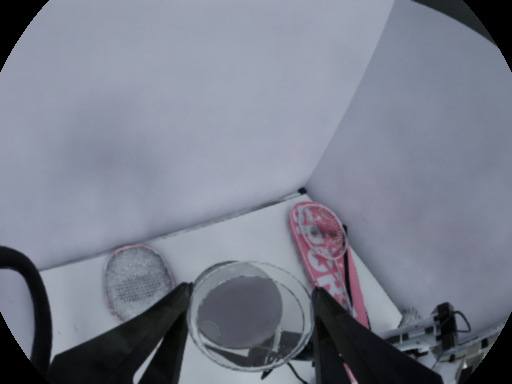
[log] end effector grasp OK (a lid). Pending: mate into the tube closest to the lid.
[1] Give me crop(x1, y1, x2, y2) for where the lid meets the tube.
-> crop(140, 194, 330, 384)
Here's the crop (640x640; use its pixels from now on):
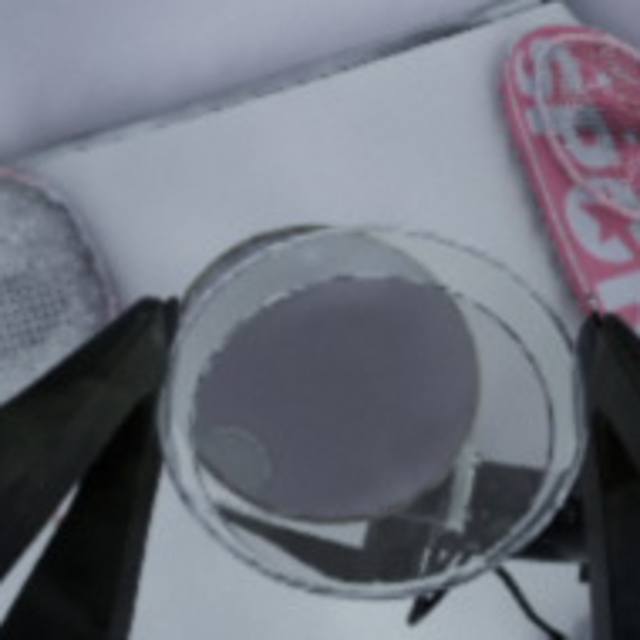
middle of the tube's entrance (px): [329, 367]
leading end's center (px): [371, 419]
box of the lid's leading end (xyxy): [189, 274, 553, 593]
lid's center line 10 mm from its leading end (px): [372, 397]
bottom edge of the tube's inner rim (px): [324, 518]
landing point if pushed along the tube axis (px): [346, 432]
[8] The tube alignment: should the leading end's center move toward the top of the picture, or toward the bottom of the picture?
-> up
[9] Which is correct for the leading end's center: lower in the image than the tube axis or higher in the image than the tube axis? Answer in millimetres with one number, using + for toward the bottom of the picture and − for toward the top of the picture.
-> 13.3
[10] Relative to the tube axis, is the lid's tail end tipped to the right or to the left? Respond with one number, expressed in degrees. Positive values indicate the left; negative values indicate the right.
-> 14
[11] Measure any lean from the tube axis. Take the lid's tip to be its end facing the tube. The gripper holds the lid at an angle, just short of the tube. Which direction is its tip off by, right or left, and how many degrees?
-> Right, 14 degrees
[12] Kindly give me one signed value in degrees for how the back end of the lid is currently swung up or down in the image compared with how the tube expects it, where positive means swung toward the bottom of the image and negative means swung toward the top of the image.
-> -12°
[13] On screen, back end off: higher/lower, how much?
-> Higher, 12°
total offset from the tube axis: 13.8 mm
